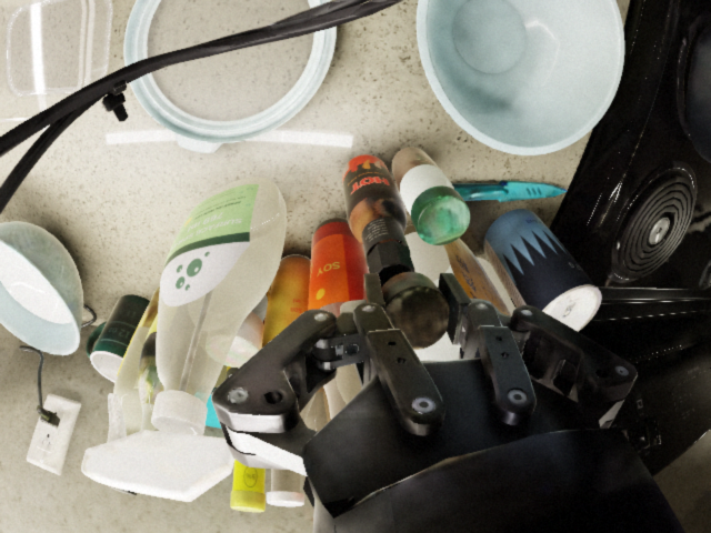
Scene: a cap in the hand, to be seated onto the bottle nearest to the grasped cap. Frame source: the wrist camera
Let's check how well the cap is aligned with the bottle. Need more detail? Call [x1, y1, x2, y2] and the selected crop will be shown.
[310, 240, 470, 400]
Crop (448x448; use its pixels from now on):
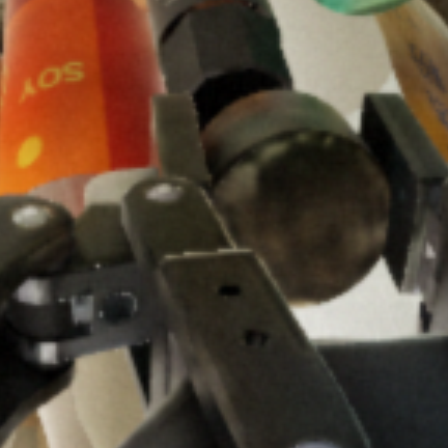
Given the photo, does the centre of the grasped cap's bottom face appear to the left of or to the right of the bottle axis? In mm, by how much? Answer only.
right, 4.5 mm
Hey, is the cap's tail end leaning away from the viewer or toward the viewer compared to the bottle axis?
toward
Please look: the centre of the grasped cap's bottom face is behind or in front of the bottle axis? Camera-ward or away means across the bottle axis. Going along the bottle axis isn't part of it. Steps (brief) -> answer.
Leading end at [276, 172], bottle at [237, 112]
Gap along the axis ≈ 25.1 mm
Pushed straight on, it lands at [252, 87]
Its miss has a component of 19.7 px toward the viewer
Scale that way ≈ 3.38 px/mm
Offset = 19.7 / 3.38 = 5.8 mm
So: in front
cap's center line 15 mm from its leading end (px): [290, 203]
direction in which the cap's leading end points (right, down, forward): [-0.01, -0.26, 0.96]
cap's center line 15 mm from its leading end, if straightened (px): [292, 232]
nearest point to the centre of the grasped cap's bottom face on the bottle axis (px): [258, 197]
